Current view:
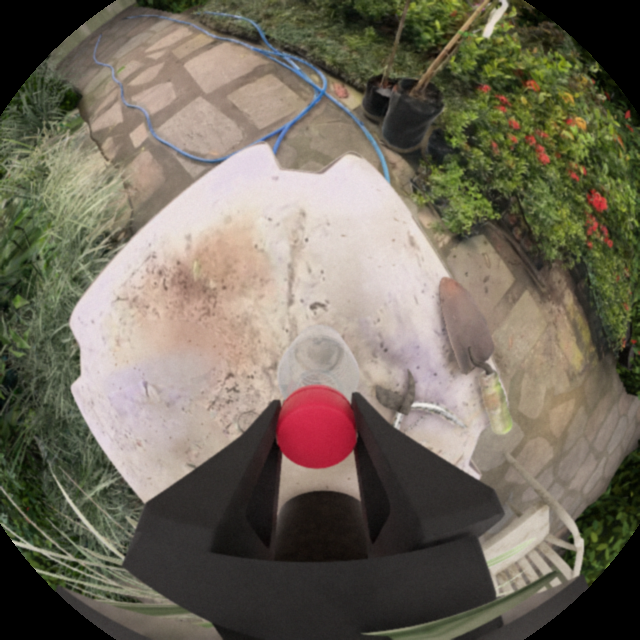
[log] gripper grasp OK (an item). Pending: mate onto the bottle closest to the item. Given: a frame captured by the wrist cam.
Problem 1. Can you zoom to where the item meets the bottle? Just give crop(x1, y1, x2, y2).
crop(250, 340, 380, 470)
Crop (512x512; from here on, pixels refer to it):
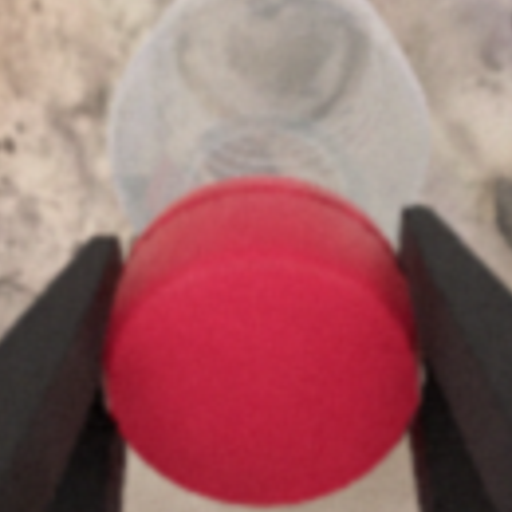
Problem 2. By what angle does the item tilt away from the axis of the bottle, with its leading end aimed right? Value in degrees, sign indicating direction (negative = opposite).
-1
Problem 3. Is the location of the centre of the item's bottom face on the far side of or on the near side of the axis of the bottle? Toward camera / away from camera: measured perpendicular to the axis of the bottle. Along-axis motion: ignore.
near side
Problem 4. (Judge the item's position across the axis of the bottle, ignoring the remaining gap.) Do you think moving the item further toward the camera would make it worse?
Yes
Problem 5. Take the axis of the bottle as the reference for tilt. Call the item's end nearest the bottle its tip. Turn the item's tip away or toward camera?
away
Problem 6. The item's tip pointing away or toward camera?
toward
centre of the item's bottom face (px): [263, 305]
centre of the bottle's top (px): [264, 251]
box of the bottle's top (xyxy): [175, 167, 353, 330]
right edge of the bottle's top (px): [354, 254]
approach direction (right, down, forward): [0.00, -0.05, 1.00]
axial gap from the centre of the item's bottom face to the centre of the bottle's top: 30.2 mm
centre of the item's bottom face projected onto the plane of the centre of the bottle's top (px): [266, 216]
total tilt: 5°
